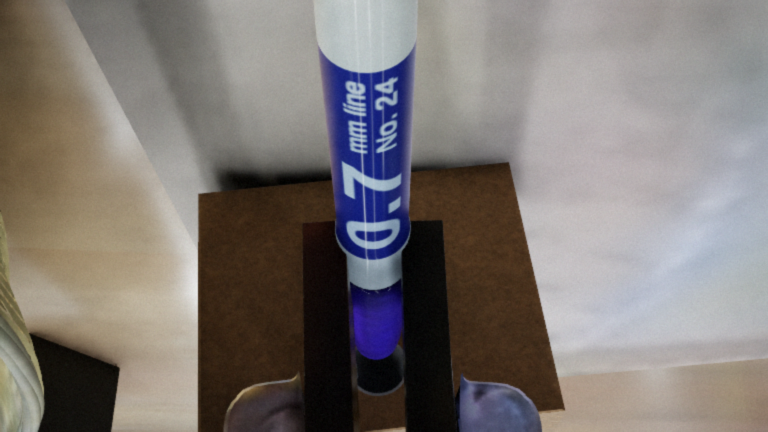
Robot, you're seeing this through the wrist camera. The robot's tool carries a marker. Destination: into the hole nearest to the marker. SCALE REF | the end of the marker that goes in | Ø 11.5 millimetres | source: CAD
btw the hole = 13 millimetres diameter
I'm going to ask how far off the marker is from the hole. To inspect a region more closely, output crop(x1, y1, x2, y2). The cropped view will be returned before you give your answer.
crop(270, 210, 480, 420)
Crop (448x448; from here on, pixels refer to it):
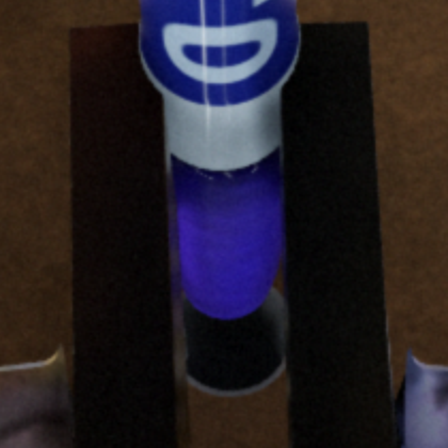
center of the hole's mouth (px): (230, 333)
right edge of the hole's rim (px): (289, 329)
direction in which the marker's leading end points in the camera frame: [0.00, 0.45, 0.90]
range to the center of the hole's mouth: 20.3 cm
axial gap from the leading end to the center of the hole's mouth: 17.0 mm
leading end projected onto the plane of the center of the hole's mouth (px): (230, 335)
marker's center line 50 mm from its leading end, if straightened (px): (211, 22)
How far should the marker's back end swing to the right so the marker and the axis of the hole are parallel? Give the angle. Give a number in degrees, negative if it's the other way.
-1
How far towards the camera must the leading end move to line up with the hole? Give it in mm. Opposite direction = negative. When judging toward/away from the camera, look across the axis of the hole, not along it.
-0.2
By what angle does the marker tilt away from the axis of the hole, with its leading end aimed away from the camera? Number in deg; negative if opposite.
5
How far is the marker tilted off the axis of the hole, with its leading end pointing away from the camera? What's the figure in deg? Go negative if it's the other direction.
5
